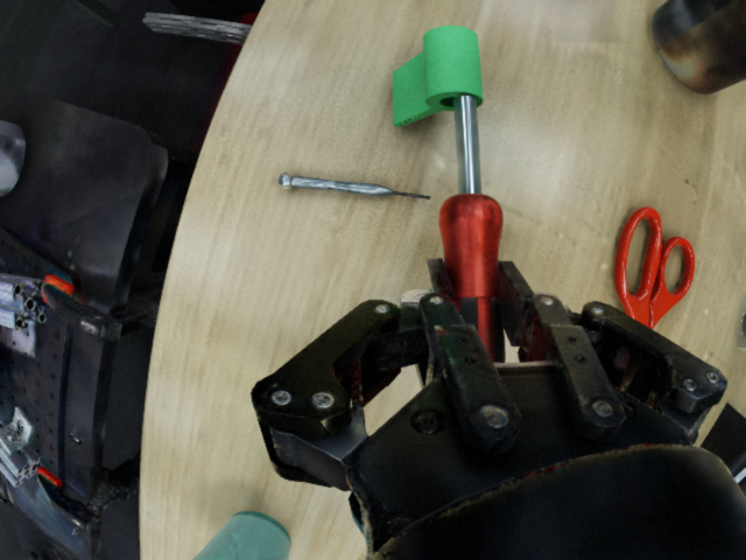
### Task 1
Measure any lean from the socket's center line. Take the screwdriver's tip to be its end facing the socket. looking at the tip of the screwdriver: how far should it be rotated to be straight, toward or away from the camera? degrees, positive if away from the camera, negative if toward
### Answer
-6.8°
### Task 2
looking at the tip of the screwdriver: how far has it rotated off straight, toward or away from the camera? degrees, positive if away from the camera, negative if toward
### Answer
+6.8°
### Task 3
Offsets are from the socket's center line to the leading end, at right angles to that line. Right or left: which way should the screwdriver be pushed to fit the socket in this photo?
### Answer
It should be pushed to the left.
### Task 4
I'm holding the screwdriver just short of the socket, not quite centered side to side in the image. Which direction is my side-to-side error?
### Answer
Rightward.
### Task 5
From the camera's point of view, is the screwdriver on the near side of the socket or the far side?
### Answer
The near side.
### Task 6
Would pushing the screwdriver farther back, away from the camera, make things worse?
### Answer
No
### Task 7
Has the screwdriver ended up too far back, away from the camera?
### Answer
No
